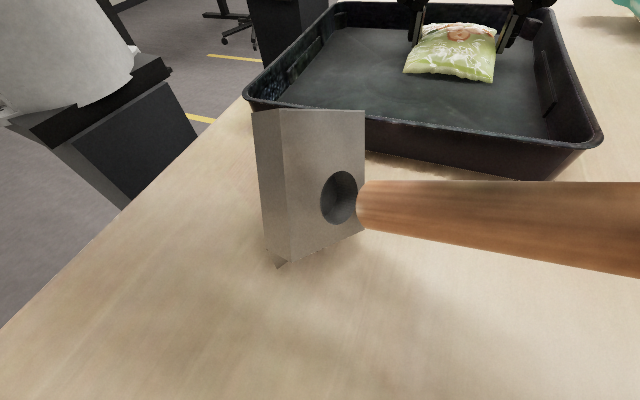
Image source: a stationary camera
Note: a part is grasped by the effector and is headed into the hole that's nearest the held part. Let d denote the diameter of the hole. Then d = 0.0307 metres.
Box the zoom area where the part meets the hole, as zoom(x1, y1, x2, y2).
zoom(240, 20, 610, 390)
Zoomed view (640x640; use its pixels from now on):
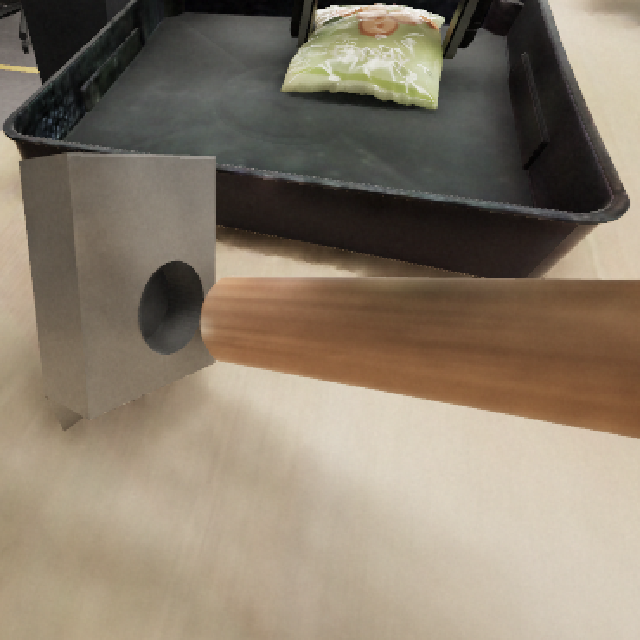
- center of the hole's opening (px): (173, 308)
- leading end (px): (224, 318)
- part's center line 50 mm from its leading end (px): (399, 335)
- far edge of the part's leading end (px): (247, 323)
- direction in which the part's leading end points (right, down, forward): [-0.67, -0.07, 0.74]
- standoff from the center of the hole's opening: 14.1 mm
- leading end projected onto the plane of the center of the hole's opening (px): (190, 311)

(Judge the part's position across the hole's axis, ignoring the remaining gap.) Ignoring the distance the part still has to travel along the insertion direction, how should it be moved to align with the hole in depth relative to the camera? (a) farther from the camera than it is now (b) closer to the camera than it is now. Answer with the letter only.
b

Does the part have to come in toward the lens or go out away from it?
in

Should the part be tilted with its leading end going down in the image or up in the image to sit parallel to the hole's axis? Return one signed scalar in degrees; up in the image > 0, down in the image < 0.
5

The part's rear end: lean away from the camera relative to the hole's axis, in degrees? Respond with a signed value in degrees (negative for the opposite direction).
-1
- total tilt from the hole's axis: 6°
